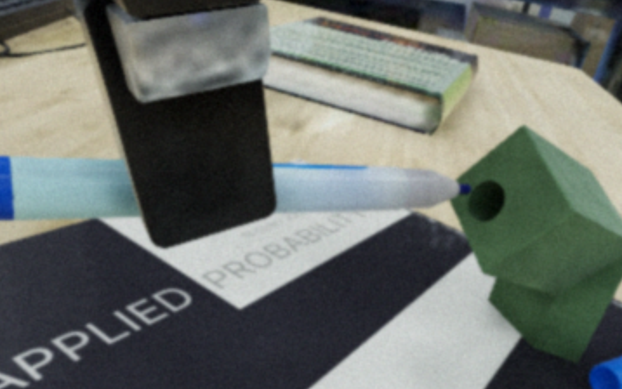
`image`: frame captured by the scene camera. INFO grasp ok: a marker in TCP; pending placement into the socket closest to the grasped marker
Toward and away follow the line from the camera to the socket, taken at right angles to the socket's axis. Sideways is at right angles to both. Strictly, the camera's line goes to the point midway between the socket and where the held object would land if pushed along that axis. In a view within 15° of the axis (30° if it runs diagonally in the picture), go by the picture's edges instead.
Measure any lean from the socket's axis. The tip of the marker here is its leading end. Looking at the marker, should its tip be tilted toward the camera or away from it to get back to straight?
away
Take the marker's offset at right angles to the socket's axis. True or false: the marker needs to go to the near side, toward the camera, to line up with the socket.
False
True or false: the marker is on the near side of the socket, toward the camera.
True
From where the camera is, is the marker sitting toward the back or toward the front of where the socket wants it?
front
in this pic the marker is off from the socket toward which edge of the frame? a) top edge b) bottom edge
a
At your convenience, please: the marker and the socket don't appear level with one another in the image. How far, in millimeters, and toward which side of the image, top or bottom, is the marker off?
Toward the top, 1.0 mm
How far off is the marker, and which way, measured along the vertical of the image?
1.0 mm toward the top
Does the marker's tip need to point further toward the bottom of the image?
Yes
